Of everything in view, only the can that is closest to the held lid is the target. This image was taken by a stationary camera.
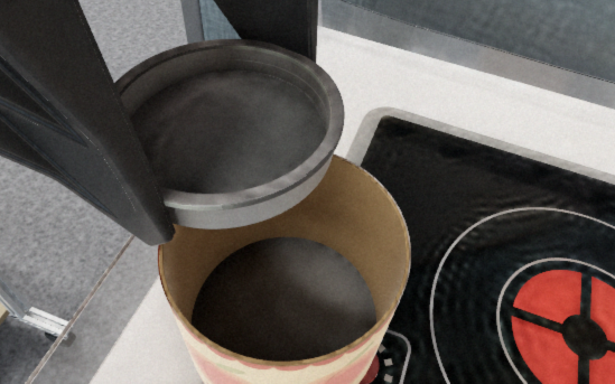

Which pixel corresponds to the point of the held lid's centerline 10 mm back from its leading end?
[222, 116]

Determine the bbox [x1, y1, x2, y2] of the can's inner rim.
[165, 149, 405, 361]

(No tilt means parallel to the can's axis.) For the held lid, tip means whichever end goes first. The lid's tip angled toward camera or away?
toward

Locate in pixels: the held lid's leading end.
[227, 142]

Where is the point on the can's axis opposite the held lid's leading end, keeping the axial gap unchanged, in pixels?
[287, 231]

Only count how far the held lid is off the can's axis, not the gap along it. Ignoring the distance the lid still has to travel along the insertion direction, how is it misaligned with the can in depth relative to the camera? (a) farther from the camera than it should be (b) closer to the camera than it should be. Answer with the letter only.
a

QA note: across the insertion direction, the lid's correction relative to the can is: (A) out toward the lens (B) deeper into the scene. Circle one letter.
A

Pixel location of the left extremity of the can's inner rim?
[162, 249]

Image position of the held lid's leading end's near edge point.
[227, 229]

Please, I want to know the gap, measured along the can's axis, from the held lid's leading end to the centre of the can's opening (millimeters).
4.3 mm

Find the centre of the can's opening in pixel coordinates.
[287, 239]

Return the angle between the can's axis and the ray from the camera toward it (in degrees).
30.8°

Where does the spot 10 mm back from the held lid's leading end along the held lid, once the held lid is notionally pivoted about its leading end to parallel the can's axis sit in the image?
[224, 117]

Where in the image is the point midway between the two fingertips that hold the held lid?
[245, 155]

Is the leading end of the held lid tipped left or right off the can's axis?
right

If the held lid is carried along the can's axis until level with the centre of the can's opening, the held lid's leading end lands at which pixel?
[228, 151]

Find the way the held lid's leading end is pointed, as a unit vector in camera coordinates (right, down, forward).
[-0.04, 0.68, 0.73]

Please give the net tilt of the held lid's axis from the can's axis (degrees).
4.0°
